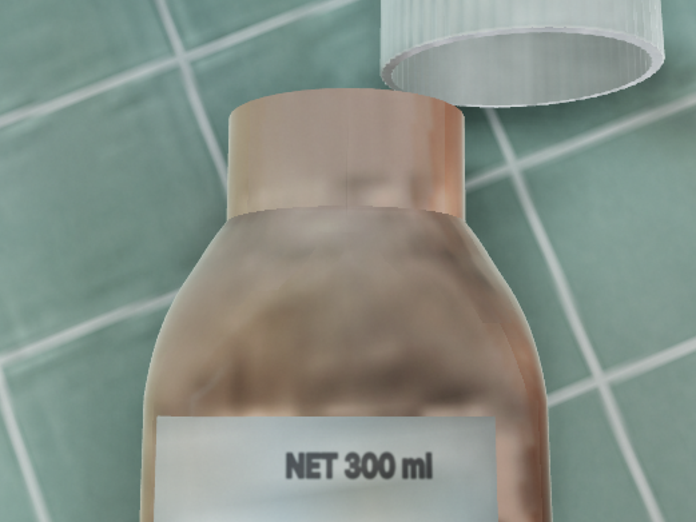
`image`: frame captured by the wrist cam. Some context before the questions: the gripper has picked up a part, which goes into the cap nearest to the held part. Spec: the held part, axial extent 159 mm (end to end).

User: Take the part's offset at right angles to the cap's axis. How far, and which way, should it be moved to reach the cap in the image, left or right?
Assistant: 25.5 mm right
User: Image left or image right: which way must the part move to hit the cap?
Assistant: Image right
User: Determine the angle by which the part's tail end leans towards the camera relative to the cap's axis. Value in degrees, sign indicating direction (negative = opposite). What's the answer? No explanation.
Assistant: 1
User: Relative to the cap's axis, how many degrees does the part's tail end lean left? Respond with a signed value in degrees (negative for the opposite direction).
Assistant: 0
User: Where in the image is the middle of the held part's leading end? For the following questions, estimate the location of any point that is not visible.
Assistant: [346, 121]
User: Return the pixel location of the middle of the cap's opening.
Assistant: [518, 73]
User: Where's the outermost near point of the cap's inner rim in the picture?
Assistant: [531, 31]
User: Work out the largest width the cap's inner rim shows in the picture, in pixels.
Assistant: 261
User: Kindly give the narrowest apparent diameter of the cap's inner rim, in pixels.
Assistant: 72
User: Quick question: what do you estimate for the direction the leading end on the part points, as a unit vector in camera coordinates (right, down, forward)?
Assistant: [0.01, -0.99, 0.16]
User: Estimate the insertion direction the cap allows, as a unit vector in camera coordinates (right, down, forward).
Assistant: [0.00, -0.99, 0.14]
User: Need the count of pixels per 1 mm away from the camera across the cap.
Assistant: 2.0
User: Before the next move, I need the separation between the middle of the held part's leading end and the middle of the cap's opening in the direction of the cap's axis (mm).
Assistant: 7.1
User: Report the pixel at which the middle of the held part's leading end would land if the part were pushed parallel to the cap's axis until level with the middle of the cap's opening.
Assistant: [346, 75]
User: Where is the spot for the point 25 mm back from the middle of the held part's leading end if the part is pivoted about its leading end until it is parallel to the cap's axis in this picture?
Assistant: [346, 290]
